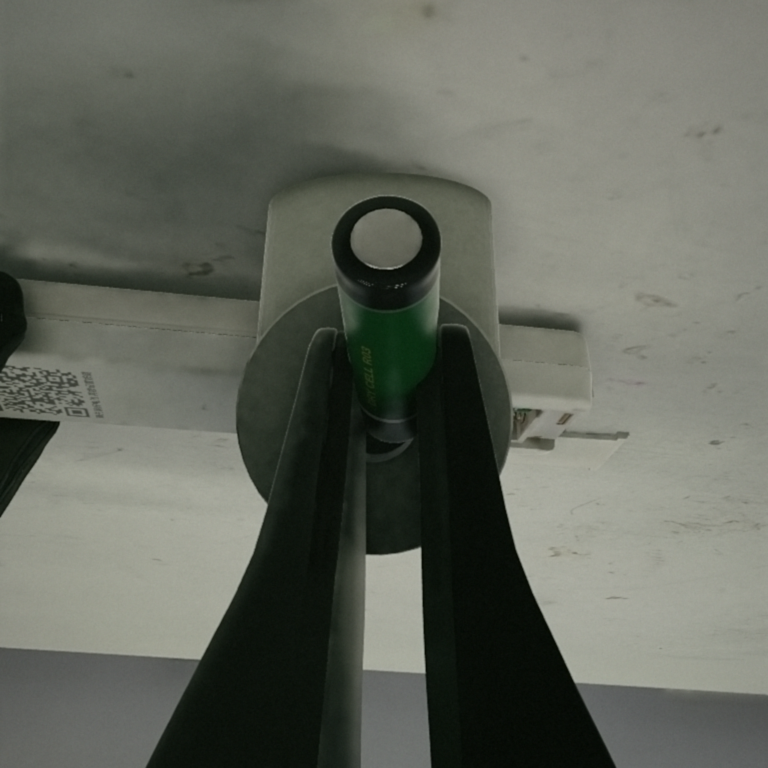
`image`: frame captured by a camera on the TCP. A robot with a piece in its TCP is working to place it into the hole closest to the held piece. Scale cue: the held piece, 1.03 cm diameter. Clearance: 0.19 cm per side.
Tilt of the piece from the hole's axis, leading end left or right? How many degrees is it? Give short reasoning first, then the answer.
Leading end at (395, 412)
30 mm back along its center line: (389, 309)
If it were straight, that would be at (392, 431)
The difference has a component of 2.7 px left
At about 9.53 px/mm, that's 2.7 / 9.53 = 0.3 mm
Its tail end leans asin(0.3 / 30) = 1° that way, so its leading end points right
Final answer: Right, 1°
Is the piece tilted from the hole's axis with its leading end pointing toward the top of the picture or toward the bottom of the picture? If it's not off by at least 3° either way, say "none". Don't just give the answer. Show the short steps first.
Leading end at (395, 412)
30 mm back along its center line: (389, 309)
If it were straight, that would be at (392, 431)
The difference has a component of 120.8 px toward the top of the picture
At about 9.53 px/mm, that's 120.8 / 9.53 = 12.7 mm
Its tail end leans asin(12.7 / 30) = 25° that way, so its leading end points toward the bottom of the picture
Final answer: Down
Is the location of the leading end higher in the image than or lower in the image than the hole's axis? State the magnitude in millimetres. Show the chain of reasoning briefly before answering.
Leading end at (395, 412), hole at (373, 417)
Gap along the axis ≈ 16.4 mm
Pushed straight in, it lands at (396, 406)
Its miss has a component of 11.6 px toward the top of the picture
Scale that way ≈ 6.34 px/mm
Offset = 11.6 / 6.34 = 1.8 mm
Final answer: Higher, 1.8 mm
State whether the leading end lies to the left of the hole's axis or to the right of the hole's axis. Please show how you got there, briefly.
Leading end at (395, 412), hole at (373, 417)
Gap along the axis ≈ 16.4 mm
Pushed straight in, it lands at (396, 406)
Its miss has a component of 22.7 px right
Scale that way ≈ 6.35 px/mm
Offset = 22.7 / 6.35 = 3.6 mm
Final answer: Right
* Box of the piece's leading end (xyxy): [360, 380, 430, 446]
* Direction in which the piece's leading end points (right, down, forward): [0.03, 0.40, 0.92]
